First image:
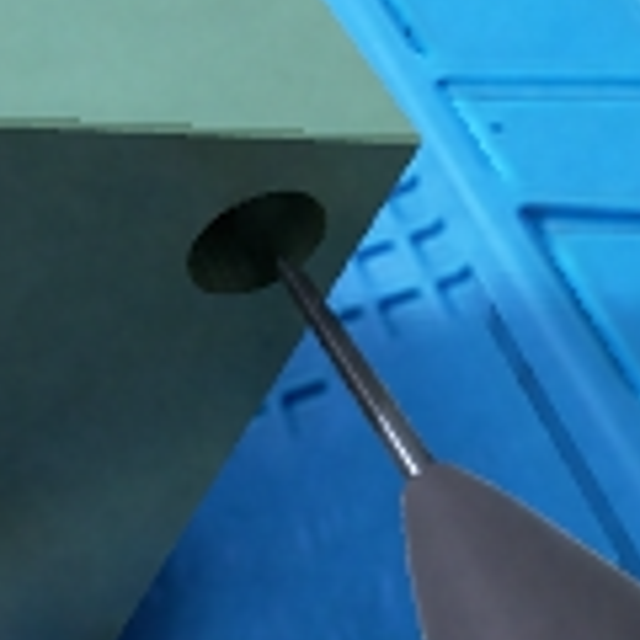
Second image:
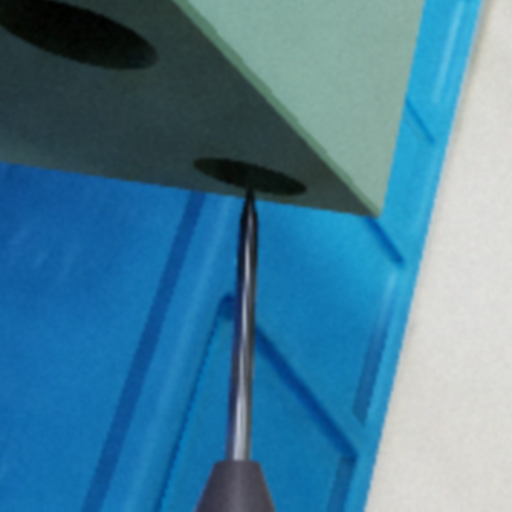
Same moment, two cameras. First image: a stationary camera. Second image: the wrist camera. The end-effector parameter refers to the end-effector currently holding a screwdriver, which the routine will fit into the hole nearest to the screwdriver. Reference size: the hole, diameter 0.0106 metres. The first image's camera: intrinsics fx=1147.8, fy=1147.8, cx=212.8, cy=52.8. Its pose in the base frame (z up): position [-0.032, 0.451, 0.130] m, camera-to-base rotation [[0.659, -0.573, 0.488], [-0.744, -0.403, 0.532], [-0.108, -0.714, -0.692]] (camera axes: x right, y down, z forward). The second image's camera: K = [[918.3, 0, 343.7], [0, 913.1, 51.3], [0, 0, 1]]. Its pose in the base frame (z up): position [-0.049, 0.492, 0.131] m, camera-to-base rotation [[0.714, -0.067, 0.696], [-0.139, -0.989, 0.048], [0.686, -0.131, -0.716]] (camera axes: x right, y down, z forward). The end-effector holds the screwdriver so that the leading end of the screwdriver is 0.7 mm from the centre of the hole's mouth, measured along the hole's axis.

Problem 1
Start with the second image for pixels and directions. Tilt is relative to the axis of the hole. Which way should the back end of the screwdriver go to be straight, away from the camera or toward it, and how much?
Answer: Away from the camera, 16 degrees.
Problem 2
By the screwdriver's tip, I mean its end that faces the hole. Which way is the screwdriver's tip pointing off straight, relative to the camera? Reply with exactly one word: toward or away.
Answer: away
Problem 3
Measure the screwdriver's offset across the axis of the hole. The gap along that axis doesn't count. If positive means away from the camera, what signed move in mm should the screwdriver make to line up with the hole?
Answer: -1.7 mm
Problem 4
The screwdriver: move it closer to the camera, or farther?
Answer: Closer
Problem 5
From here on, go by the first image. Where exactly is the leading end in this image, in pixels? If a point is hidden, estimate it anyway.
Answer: (279, 255)
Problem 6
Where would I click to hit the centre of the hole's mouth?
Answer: (258, 244)
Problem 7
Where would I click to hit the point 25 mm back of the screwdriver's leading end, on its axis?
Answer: (446, 508)
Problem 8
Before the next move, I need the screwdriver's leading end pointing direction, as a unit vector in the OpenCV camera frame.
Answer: [-0.29, -0.36, 0.89]
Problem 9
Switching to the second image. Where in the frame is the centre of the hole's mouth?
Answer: (249, 177)
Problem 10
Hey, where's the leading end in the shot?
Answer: (250, 189)
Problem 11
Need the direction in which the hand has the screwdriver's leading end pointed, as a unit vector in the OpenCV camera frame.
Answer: [-0.02, -0.81, 0.58]
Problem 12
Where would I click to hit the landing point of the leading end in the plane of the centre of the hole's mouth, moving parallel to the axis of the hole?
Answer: (252, 182)
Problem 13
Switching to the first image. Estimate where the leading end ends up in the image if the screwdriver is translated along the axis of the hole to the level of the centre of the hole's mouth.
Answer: (275, 248)
